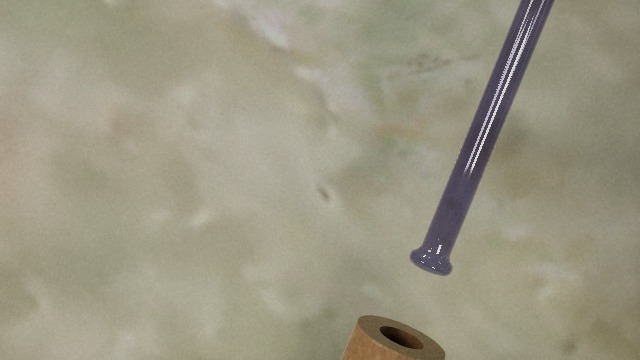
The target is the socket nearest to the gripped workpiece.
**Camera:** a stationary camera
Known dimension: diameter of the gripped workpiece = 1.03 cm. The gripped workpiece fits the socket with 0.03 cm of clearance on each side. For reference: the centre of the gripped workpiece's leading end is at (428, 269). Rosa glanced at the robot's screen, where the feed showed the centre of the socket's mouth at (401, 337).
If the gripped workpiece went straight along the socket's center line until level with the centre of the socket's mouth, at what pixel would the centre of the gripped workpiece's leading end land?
(397, 342)
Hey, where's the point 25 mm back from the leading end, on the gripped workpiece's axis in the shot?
(469, 166)
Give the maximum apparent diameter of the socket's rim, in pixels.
48
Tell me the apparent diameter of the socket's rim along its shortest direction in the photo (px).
14
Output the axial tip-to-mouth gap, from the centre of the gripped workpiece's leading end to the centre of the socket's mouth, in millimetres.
19
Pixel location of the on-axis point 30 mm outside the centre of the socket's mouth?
(450, 220)
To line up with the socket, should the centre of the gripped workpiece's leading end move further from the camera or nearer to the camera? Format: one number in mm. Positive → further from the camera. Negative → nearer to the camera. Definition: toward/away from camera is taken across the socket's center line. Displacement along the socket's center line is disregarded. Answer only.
5
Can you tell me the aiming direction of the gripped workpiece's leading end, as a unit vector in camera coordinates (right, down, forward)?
[-0.35, 0.92, 0.17]
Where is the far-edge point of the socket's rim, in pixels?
(404, 331)
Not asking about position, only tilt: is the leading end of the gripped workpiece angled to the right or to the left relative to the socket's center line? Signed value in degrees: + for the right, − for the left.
0.5
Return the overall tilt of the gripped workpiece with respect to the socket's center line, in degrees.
1.1
